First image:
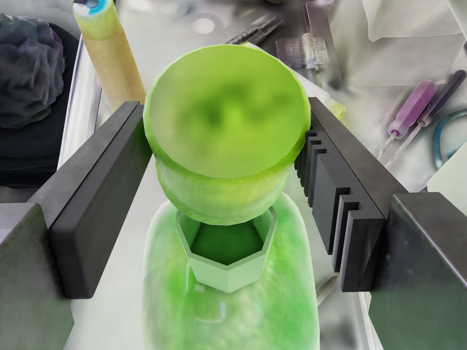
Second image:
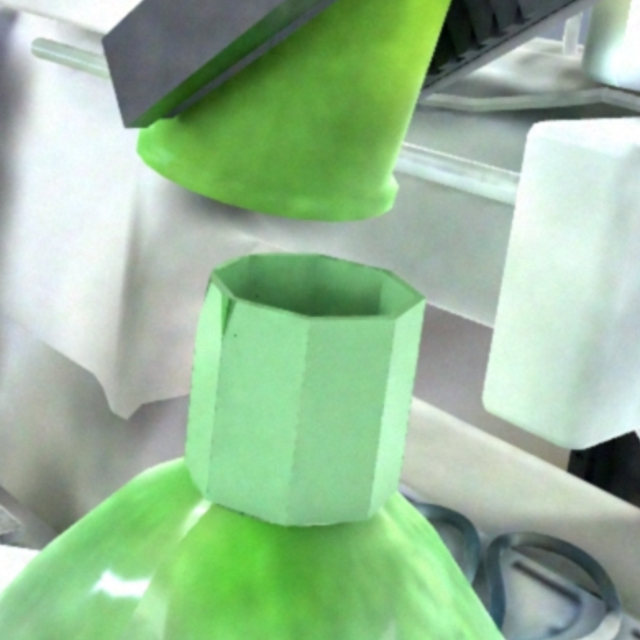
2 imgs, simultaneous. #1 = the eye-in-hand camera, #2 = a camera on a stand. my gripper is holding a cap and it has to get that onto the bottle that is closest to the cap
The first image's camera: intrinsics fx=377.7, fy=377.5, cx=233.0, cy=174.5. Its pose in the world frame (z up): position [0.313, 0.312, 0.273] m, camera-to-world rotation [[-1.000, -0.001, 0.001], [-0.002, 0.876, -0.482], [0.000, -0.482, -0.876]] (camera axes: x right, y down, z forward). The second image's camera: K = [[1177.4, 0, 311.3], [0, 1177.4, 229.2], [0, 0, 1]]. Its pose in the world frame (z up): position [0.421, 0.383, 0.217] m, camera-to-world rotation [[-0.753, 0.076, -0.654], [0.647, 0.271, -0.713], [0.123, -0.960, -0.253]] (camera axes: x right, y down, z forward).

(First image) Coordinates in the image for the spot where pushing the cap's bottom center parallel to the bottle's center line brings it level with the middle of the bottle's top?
(223, 182)
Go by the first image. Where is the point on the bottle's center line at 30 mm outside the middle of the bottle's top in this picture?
(223, 167)
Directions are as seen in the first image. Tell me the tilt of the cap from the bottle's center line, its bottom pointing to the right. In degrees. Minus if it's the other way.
0
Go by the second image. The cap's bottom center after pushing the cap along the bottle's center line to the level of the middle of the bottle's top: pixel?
(255, 258)
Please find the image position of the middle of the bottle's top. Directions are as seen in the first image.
(225, 218)
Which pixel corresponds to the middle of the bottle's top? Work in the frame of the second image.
(314, 282)
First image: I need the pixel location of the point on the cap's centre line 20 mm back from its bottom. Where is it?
(220, 129)
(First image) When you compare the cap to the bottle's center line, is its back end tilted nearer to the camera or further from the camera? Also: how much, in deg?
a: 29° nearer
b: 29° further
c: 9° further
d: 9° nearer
d
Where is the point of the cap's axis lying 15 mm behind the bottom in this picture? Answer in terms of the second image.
(287, 74)
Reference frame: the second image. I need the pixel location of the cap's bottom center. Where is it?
(265, 175)
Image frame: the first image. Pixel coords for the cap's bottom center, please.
(222, 161)
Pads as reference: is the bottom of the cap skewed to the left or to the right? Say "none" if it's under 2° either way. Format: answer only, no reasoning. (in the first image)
none
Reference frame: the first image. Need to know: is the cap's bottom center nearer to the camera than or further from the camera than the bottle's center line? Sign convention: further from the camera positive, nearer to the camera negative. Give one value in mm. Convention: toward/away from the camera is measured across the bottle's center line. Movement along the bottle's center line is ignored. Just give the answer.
+12
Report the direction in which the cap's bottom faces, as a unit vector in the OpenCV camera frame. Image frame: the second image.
[-0.22, 0.91, 0.36]
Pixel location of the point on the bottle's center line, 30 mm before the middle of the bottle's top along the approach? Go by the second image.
(342, 65)
